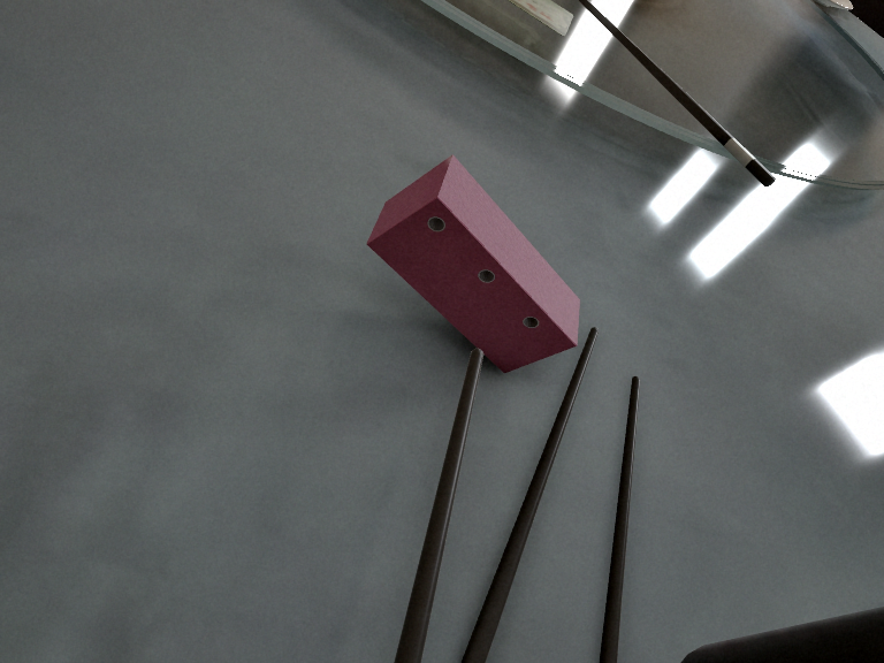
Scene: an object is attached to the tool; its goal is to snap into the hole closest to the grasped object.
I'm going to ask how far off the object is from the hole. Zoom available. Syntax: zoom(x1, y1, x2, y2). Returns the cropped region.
zoom(410, 220, 620, 430)
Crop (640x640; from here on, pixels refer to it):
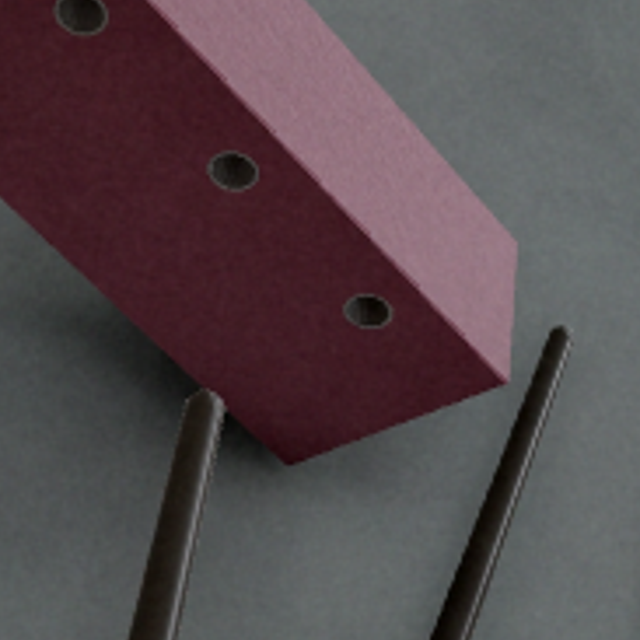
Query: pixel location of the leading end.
[206, 399]
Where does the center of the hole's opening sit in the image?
[233, 171]
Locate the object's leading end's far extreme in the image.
[203, 413]
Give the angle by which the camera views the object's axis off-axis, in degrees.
45
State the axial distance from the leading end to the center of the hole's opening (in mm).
34.5
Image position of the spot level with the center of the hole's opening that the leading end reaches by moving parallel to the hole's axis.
[250, 195]
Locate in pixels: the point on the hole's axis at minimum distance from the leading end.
[187, 375]
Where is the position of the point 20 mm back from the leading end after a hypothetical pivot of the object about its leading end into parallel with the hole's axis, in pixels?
[176, 541]
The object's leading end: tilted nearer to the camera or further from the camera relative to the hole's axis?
Further
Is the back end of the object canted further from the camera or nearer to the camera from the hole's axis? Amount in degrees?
4° nearer
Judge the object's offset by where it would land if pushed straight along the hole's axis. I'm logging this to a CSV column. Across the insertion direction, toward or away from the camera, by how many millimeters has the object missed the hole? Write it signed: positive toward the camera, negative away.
-3.3
